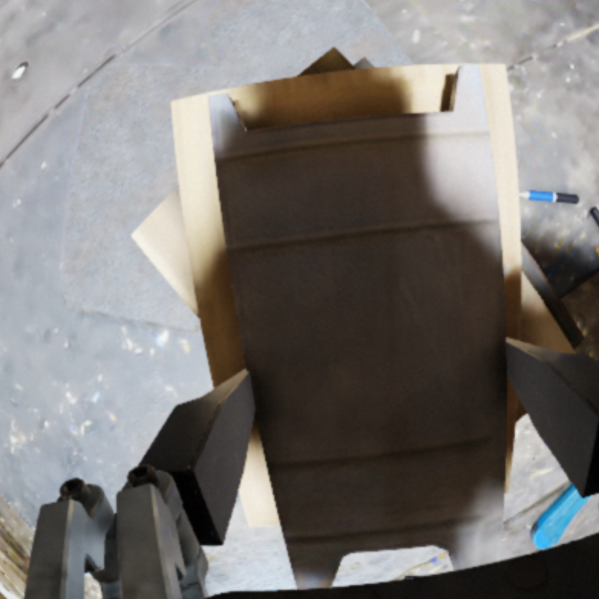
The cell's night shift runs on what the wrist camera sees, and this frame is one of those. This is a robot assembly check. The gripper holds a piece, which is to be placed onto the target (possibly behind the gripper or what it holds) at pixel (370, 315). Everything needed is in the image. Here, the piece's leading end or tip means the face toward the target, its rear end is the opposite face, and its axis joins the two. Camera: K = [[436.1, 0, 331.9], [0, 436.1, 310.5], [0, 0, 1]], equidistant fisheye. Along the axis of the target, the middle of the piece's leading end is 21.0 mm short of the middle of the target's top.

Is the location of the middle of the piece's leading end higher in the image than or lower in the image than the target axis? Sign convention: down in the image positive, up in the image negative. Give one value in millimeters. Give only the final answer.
7.4

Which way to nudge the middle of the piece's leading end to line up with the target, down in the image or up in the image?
up
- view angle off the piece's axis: 10.6°
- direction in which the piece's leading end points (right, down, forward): [0.03, -0.07, 1.00]
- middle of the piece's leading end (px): (383, 353)
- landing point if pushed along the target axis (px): (377, 336)

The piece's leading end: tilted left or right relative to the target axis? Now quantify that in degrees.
1.3° right
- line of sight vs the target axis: 12.6°
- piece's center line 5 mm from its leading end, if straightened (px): (385, 358)

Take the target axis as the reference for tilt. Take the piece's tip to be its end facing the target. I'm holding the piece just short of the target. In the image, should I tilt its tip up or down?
Up

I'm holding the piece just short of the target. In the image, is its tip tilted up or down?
Down
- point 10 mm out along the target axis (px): (373, 321)
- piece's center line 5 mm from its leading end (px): (385, 356)
